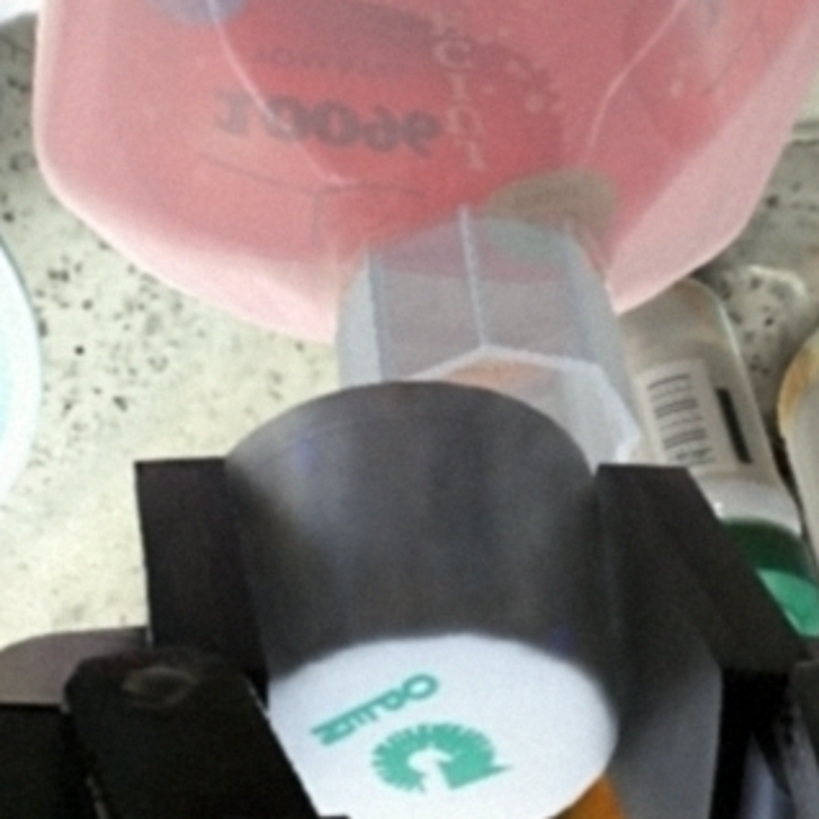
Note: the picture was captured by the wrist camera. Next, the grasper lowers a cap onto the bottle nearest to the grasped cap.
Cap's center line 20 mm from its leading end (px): (419, 715)
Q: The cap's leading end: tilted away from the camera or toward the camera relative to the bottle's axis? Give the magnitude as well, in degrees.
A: Toward, 1 degree
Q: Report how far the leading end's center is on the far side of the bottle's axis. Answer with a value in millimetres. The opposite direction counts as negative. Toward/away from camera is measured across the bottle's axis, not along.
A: -16.9
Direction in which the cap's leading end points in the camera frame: [0.01, -0.73, 0.68]
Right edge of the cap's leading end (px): (596, 490)
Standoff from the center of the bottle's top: 22.5 mm
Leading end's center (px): (393, 519)
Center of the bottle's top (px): (492, 450)
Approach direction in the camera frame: [0.03, -0.72, 0.69]
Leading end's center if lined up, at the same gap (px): (522, 633)
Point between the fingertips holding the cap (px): (396, 562)
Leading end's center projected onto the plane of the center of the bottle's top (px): (372, 335)
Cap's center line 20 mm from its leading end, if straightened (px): (415, 712)
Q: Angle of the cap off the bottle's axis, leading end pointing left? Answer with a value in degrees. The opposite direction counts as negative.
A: 1
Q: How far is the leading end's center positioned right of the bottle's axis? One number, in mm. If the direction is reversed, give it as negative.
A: -9.3
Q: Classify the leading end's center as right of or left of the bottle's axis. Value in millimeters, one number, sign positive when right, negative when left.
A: -9.3
